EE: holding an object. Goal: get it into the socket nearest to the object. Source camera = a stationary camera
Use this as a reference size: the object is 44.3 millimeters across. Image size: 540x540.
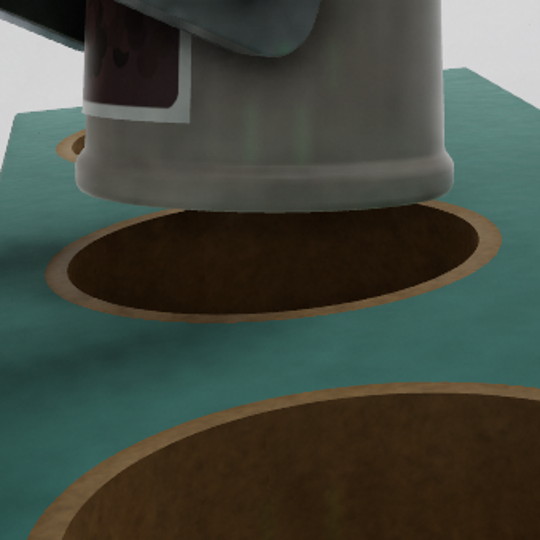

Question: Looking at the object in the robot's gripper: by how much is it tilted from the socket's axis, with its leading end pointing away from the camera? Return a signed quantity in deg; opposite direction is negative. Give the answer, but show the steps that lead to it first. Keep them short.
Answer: If it were straight, the object would be seen about 77° from end-on
It's seen about 83° from end-on
Its back end leans 83 - 77 = 6° farther from the camera, so its leading end points closer to the camera
Final answer: -6
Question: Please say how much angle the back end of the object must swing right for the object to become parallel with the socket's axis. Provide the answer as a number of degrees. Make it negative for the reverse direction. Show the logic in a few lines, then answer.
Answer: Leading end at (264, 190)
10 mm back along its center line: (265, 104)
If it were straight, that would be at (257, 106)
The difference has a component of 8.5 px right
At about 8.62 px/mm, that's 8.5 / 8.62 = 1.0 mm
Its back end leans asin(1.0 / 10) = 6° that way, so its leading end points left
Final answer: -6
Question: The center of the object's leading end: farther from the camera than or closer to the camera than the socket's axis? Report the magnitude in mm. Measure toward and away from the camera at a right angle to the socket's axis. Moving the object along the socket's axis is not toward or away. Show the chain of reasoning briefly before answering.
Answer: Leading end at (264, 190), socket at (271, 248)
Gap along the axis ≈ 6.9 mm
Pushed straight in, it lands at (268, 247)
Its miss has a component of 1.0 px farther from the camera
Scale that way ≈ 2.27 px/mm
Offset = 1.0 / 2.27 = 0.4 mm
Final answer: 0.4 mm farther
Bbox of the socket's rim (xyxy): [67, 196, 479, 314]
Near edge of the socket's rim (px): (277, 312)
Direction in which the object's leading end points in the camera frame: [-0.02, 0.97, 0.24]
